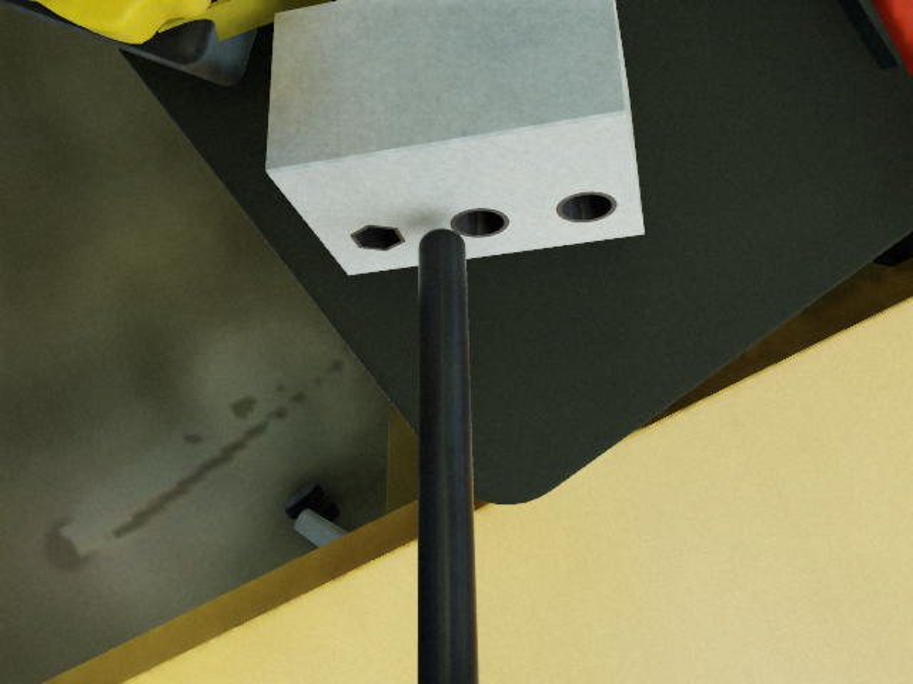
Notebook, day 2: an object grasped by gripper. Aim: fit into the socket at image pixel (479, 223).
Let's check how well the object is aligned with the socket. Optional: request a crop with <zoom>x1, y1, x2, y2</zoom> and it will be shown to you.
<zoom>310, 190, 540, 420</zoom>
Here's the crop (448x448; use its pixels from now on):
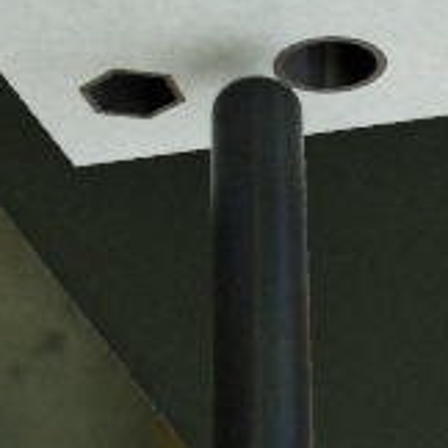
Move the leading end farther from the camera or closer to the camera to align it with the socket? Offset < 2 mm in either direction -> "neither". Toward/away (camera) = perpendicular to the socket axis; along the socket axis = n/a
farther
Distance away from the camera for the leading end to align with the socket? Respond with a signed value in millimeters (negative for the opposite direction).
3
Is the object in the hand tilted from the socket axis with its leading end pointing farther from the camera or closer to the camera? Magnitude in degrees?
farther, 10°
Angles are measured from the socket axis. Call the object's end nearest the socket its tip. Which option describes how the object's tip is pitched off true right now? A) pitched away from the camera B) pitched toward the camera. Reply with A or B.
A
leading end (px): (256, 93)
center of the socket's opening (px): (329, 65)
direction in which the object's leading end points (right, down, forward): [-0.02, -0.84, 0.54]
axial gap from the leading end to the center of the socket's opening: 5 mm
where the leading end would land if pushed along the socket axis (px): (256, 54)
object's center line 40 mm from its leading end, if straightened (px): (264, 441)
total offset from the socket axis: 9 mm
